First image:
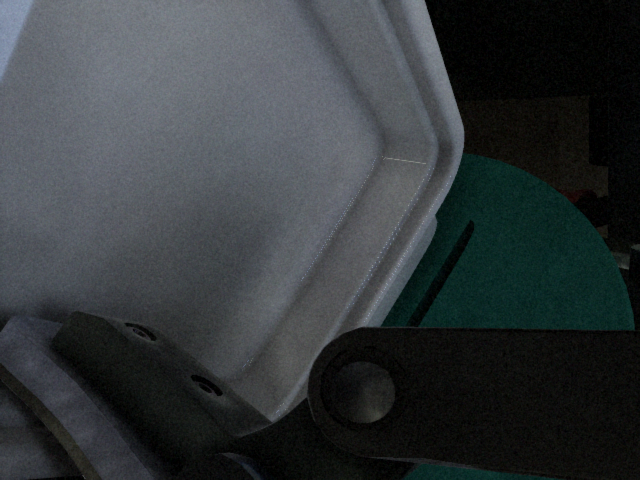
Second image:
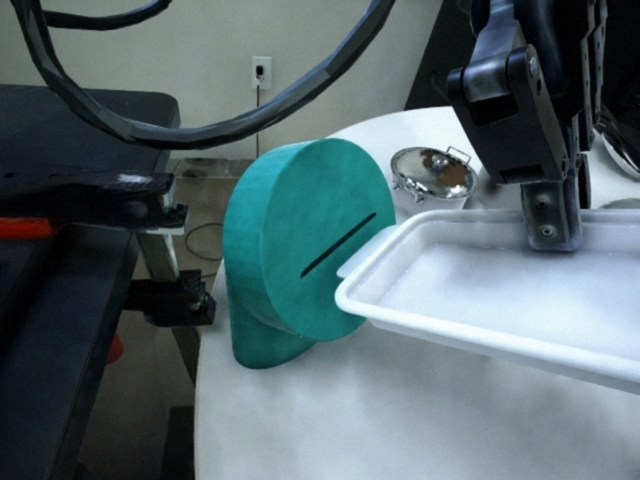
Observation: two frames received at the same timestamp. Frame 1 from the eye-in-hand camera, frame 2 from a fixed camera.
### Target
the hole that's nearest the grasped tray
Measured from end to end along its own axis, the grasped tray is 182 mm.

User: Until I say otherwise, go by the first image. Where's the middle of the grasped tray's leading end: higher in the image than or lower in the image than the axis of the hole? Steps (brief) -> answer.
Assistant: Leading end at (388, 309), hole at (411, 325)
Gap along the axis ≈ 12.5 mm
Pushed straight in, it lands at (399, 317)
Its miss has a component of 9.1 px toward the top of the picture
Scale that way ≈ 3.15 px/mm
Offset = 9.1 / 3.15 = 2.9 mm
Final answer: Higher
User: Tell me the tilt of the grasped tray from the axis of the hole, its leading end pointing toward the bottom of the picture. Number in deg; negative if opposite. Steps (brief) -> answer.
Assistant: Leading end at (388, 309)
50 mm back along its center line: (324, 262)
If it were straight, that would be at (323, 259)
The difference has a component of 2.4 px toward the bottom of the picture
At about 4.37 px/mm, that's 2.4 / 4.37 = 0.5 mm
Its rear end leans asin(0.5 / 50) = 1° that way, so its leading end points toward the top of the picture
Final answer: -1
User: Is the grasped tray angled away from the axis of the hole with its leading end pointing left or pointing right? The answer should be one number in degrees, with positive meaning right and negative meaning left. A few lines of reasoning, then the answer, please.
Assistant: Leading end at (388, 309)
50 mm back along its center line: (324, 262)
If it were straight, that would be at (323, 259)
The difference has a component of 1.0 px right
At about 4.29 px/mm, that's 1.0 / 4.29 = 0.2 mm
Its rear end leans asin(0.2 / 50) = 0° that way
Final answer: 0
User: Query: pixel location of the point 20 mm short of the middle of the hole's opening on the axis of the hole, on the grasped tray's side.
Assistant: (394, 312)
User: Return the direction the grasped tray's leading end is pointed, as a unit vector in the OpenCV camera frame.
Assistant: [0.39, 0.32, 0.87]
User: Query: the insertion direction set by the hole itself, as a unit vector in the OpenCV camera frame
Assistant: [0.39, 0.33, 0.86]
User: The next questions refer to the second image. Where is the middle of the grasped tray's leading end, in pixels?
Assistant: (360, 249)
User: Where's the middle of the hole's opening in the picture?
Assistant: (341, 241)
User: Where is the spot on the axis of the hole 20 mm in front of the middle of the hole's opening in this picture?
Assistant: (368, 243)
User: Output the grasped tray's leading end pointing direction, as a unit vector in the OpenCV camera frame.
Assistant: [-0.72, -0.05, 0.70]
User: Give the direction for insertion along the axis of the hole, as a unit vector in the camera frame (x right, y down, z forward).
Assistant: [-0.72, -0.06, 0.70]
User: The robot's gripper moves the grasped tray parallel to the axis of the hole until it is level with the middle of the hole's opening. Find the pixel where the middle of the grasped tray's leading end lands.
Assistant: (343, 247)
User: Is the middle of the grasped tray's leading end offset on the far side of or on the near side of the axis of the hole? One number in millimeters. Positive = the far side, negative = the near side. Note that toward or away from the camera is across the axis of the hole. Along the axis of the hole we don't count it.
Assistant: 2.6
